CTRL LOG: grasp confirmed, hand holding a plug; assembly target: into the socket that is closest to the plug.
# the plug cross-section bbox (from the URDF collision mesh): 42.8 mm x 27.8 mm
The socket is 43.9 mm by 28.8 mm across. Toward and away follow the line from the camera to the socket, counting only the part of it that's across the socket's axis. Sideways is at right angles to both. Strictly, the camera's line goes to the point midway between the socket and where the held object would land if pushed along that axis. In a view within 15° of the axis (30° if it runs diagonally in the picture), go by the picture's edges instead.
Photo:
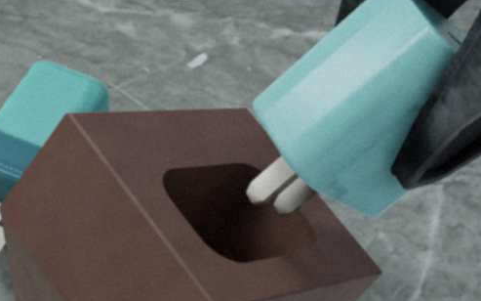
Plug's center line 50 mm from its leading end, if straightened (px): [398, 48]
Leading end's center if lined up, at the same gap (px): [252, 198]

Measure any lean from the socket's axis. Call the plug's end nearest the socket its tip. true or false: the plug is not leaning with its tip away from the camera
true
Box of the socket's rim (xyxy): [163, 163, 316, 262]
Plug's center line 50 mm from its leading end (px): [429, 64]

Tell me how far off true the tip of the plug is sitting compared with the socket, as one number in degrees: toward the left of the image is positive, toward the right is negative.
9°

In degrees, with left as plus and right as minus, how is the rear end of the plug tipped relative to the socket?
-9°

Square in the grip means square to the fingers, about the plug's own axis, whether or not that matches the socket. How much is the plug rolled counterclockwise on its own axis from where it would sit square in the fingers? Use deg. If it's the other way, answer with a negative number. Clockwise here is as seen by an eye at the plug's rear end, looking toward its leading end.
-2
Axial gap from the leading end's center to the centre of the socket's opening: 4.1 mm

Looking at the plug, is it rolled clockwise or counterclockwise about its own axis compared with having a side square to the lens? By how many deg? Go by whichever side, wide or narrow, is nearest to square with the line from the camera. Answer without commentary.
Clockwise, 30°
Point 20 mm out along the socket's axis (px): [292, 150]

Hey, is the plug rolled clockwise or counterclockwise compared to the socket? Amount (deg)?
Clockwise, 11°
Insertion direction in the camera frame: [-0.55, 0.68, 0.49]

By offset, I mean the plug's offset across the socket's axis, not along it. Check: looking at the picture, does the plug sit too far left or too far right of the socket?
Too far right

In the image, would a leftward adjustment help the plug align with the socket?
Yes
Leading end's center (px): [263, 205]
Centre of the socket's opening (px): [242, 210]
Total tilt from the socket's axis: 14°
